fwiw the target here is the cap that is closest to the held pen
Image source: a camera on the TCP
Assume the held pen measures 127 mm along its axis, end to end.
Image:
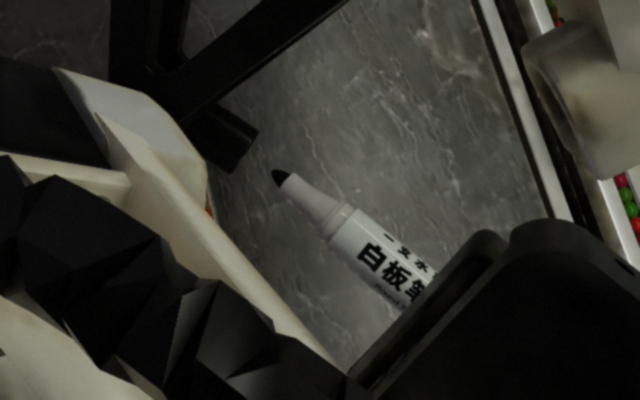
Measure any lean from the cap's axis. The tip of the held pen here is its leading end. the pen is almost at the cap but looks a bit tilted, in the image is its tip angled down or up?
its tip is angled up.
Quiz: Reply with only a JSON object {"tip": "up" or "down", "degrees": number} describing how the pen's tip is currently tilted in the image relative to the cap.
{"tip": "up", "degrees": 6.0}
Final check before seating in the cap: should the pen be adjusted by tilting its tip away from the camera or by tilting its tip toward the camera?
It should be adjusted by tilting its tip 12.8° toward the camera.
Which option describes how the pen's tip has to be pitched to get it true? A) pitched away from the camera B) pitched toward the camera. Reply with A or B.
B
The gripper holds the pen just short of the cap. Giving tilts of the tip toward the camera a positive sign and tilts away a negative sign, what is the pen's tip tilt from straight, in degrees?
-12.8°
